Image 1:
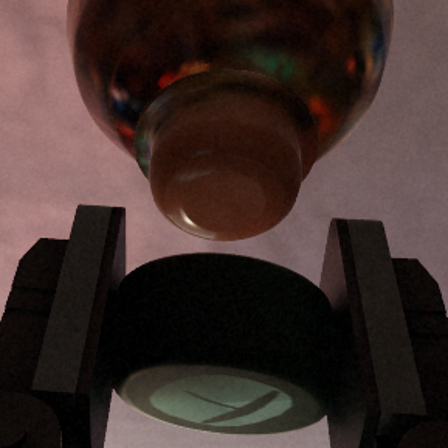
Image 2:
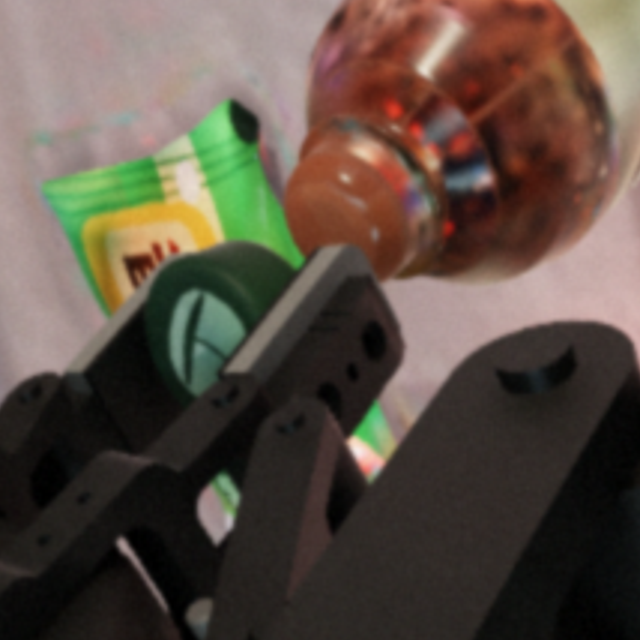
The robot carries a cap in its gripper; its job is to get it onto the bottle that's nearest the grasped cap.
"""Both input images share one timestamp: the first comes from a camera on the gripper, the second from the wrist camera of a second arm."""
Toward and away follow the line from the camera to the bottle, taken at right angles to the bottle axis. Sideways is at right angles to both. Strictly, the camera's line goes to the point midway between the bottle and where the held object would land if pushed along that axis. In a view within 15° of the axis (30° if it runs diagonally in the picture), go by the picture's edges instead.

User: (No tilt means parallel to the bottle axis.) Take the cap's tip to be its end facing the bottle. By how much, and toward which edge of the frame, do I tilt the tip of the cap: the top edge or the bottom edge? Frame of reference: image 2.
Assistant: 12° toward the top edge
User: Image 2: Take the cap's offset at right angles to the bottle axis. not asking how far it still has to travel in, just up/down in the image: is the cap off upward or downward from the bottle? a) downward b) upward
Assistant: a
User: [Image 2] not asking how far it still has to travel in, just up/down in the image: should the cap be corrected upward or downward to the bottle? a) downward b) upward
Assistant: b
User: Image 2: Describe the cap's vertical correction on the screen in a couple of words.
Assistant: Move it up
